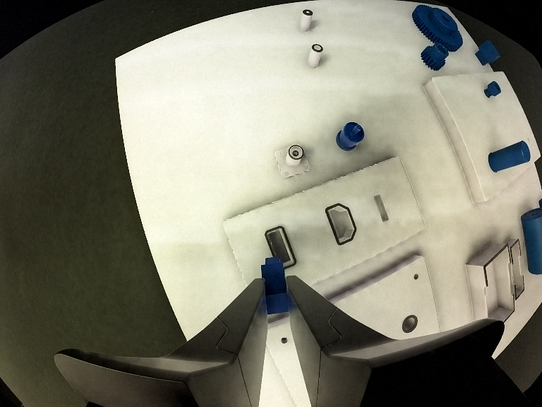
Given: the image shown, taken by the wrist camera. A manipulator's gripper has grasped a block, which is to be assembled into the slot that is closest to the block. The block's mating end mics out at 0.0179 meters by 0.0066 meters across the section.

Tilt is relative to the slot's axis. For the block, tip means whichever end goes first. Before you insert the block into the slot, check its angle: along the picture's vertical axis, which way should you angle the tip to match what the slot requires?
Down

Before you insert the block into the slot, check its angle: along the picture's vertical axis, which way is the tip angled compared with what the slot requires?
Up

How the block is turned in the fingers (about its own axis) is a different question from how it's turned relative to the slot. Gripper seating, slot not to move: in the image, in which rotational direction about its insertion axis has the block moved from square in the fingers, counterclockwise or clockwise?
Counterclockwise

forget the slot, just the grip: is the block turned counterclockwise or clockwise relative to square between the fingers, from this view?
counterclockwise

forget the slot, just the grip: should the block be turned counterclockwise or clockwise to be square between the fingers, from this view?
clockwise

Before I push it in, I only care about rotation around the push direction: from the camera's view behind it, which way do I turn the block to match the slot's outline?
Counterclockwise

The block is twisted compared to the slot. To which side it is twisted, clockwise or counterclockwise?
Clockwise

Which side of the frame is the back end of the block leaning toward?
Left

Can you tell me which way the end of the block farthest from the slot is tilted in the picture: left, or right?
Left

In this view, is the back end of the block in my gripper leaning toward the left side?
Yes

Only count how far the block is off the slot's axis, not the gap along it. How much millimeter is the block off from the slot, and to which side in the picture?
3.7 mm to the left

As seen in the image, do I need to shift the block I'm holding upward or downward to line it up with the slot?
upward

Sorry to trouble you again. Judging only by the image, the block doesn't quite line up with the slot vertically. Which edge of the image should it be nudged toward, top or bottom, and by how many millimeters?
Top, 11.5 mm
